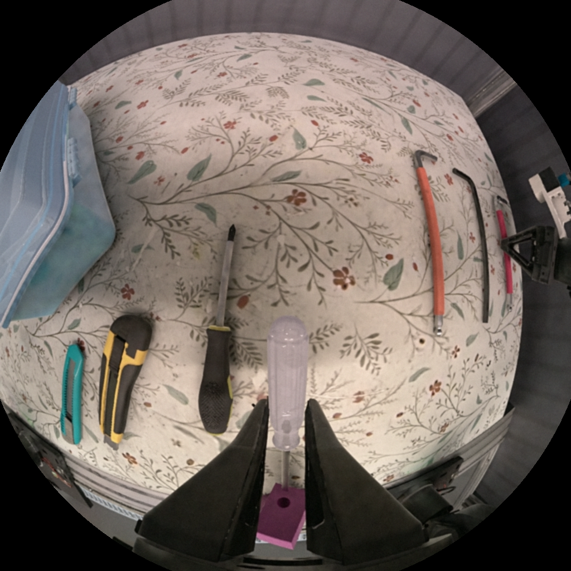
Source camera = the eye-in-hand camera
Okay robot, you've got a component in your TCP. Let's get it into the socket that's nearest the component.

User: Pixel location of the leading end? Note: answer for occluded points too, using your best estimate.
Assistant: (285, 490)

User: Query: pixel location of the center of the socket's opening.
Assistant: (283, 502)

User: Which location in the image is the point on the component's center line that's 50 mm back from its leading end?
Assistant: (285, 460)

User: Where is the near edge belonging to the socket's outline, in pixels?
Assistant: (284, 507)

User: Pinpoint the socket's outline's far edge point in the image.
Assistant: (282, 497)

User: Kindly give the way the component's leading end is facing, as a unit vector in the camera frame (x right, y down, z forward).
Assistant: [-0.01, 0.98, 0.19]

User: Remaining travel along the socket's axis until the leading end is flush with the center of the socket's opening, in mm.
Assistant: Can't tell exactly at this size: about 9 to 29 mm. A closer look would help.

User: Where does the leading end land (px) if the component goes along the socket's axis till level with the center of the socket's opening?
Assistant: (285, 495)

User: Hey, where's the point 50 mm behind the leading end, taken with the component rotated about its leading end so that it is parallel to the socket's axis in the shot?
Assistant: (280, 462)

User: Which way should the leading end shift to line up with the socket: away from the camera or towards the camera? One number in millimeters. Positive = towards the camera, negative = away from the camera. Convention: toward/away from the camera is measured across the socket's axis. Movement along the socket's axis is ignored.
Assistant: 6.9

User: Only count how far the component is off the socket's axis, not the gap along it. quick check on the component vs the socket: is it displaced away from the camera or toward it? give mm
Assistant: away from the camera, 6.9 mm

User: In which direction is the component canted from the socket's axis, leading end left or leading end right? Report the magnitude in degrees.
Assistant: left, 3 degrees

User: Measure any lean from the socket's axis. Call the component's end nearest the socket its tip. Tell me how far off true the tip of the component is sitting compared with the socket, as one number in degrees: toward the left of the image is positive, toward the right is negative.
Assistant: 3°

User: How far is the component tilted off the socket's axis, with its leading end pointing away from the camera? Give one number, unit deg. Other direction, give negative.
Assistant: -1
